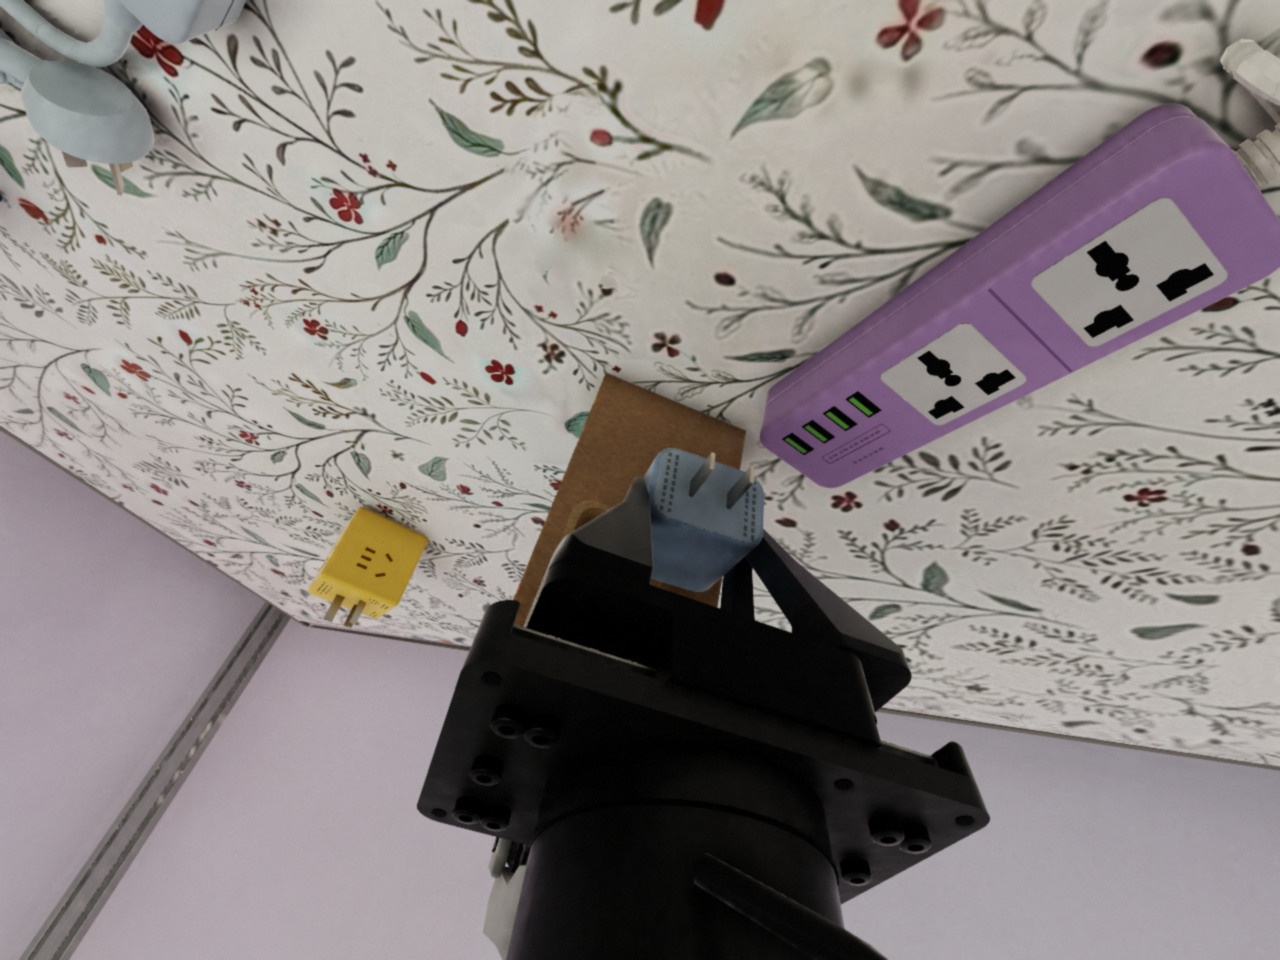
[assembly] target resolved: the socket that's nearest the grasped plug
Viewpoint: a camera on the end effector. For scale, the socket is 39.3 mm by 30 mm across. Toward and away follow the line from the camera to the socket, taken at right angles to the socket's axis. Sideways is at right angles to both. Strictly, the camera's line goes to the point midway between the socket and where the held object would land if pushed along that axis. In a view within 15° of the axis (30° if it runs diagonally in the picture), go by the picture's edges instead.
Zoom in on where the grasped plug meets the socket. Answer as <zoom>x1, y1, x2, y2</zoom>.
<zoom>510, 400, 790, 680</zoom>
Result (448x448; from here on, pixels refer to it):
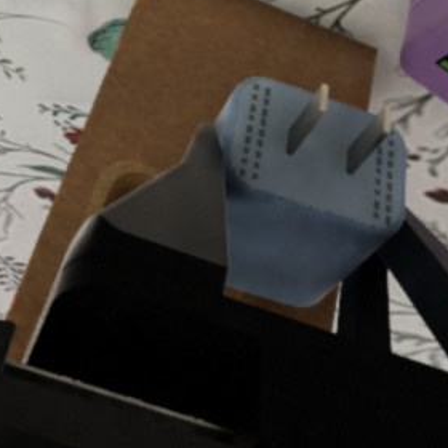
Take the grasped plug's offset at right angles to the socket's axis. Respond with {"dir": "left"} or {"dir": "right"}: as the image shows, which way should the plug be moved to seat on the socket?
{"dir": "left"}
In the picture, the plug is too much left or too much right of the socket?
Too much right
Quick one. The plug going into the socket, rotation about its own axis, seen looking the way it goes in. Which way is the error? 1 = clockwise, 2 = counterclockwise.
2
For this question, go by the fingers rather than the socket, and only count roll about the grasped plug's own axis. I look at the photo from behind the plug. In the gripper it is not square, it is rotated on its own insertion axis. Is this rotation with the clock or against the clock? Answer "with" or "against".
against
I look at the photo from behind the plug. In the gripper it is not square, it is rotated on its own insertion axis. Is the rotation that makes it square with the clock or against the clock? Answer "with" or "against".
with
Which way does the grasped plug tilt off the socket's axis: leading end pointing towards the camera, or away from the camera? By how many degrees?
towards, 1°
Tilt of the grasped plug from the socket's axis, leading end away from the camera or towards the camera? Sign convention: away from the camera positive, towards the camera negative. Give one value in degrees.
-1
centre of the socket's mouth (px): (175, 240)
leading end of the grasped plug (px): (250, 236)
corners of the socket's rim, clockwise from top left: (118, 163), (260, 217), (235, 321), (81, 264)
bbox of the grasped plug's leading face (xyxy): [160, 160, 330, 317]
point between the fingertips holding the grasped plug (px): (285, 177)
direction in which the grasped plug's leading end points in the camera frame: [-0.31, 0.53, 0.79]
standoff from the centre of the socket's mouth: 18.5 mm
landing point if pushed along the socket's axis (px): (225, 268)
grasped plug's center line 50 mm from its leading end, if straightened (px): (342, 122)
